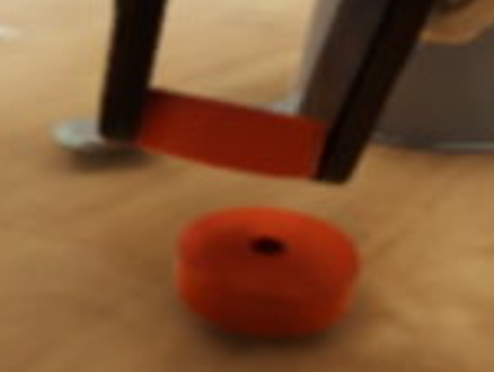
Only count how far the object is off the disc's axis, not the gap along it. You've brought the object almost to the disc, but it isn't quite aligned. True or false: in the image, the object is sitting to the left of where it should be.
True
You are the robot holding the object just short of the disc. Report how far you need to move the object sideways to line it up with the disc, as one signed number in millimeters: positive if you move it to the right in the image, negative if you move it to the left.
+11.7 mm
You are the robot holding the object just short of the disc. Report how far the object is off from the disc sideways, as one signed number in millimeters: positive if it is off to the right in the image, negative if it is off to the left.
-11.7 mm
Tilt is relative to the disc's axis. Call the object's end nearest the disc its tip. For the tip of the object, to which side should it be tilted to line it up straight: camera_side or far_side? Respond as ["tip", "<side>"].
["tip", "far_side"]
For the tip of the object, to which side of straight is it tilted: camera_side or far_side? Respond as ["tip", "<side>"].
["tip", "camera_side"]
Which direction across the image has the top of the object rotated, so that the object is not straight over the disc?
Right
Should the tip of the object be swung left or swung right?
It should be swung right.
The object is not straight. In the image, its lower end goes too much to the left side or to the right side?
left
